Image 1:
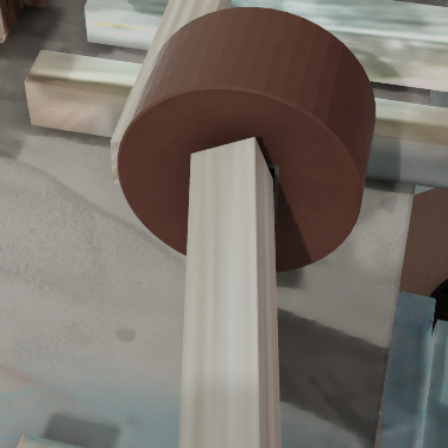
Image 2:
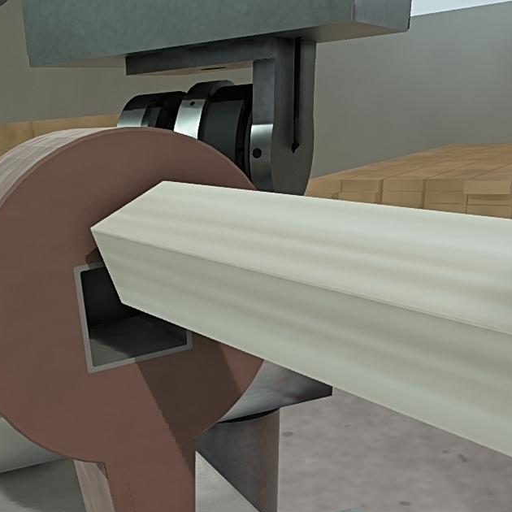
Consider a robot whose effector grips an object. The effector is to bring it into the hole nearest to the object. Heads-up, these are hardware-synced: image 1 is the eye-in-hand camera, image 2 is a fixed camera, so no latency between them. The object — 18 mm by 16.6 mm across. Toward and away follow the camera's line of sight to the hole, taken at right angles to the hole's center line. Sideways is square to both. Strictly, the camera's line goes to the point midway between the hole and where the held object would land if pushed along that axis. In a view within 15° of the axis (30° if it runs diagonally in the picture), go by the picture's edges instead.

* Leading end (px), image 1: (232, 166)
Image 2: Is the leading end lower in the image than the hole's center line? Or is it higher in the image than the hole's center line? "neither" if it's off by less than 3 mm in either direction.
Higher
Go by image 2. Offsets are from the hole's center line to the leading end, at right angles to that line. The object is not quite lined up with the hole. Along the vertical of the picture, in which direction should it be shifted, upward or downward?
Downward
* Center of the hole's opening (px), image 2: (136, 309)
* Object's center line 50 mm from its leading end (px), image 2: (353, 295)
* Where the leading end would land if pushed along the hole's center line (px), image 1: (237, 150)
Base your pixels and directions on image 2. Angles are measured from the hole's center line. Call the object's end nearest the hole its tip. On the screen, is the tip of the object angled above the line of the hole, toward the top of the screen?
No
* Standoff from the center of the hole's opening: 6 mm
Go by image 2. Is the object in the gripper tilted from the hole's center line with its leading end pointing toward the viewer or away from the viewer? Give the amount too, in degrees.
Toward, 11°
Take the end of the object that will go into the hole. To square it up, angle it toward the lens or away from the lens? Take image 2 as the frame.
Away from the lens
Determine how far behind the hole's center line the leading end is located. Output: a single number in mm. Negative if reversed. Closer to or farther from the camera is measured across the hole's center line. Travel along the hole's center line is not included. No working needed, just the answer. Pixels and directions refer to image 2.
-8
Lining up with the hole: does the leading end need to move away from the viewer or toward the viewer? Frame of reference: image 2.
Away
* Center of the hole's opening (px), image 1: (236, 190)
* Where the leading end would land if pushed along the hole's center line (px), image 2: (130, 238)
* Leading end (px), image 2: (142, 242)
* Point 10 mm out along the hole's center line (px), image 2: (155, 321)
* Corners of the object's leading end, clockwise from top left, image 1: (190, 153), (255, 136), (273, 179), (211, 194)
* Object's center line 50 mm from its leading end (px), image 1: (231, 315)
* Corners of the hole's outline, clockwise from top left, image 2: (79, 271), (180, 251), (187, 344), (92, 367)
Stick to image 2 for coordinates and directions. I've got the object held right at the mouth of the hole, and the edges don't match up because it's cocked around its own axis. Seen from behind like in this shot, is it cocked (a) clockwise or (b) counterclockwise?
b
